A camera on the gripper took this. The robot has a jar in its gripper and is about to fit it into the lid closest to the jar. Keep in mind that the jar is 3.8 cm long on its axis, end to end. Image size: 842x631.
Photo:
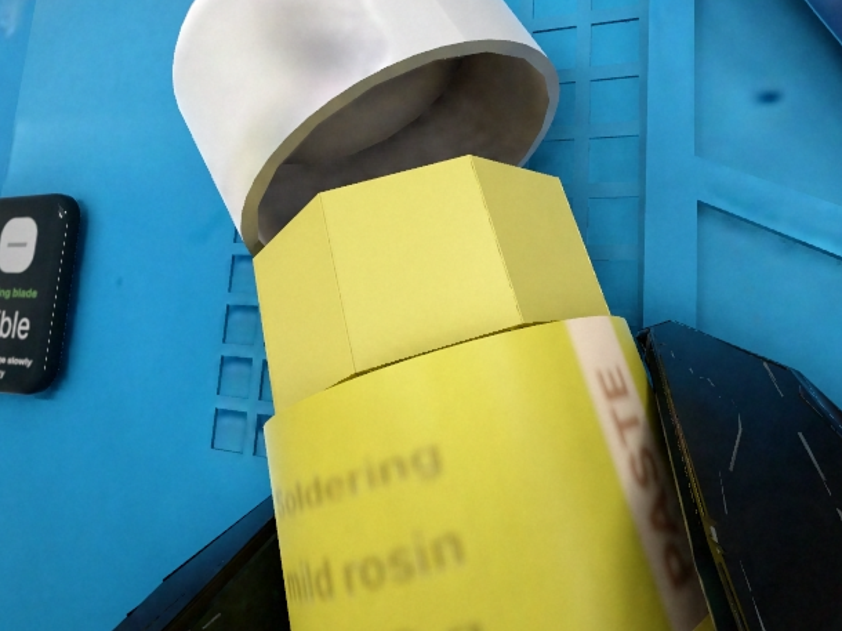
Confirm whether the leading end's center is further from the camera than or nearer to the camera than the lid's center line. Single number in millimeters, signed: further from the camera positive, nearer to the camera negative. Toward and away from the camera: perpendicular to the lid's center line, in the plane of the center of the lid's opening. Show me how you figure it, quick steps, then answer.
Leading end at [419, 239], lid at [417, 176]
Gap along the axis ≈ 5.4 mm
Pushed straight in, it lands at [393, 198]
Its miss has a component of 6.7 px further from the camera
Scale that way ≈ 4.42 px/mm
Offset = 6.7 / 4.42 = 1.5 mm
Final answer: 1.5

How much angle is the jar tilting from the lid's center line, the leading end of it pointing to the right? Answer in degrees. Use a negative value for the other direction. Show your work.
Leading end at [419, 239]
30 mm back along its center line: [505, 567]
If it were straight, that would be at [589, 523]
The difference has a component of 93.5 px to the left
At about 12.2 px/mm, that's 93.5 / 12.2 = 7.7 mm
Its tail end leans asin(7.7 / 30) = 15° that way, so its leading end points to the right
Final answer: 15

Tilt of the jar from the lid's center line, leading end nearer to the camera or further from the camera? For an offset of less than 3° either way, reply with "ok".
ok

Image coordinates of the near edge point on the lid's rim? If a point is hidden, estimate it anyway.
[369, 87]

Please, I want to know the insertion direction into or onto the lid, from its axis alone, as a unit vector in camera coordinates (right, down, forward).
[-0.52, -0.80, 0.28]

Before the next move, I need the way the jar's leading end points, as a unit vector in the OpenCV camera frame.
[-0.29, -0.90, 0.34]

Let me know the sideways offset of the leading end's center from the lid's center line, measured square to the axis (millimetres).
3.5 mm

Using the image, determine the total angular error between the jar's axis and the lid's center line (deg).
15°
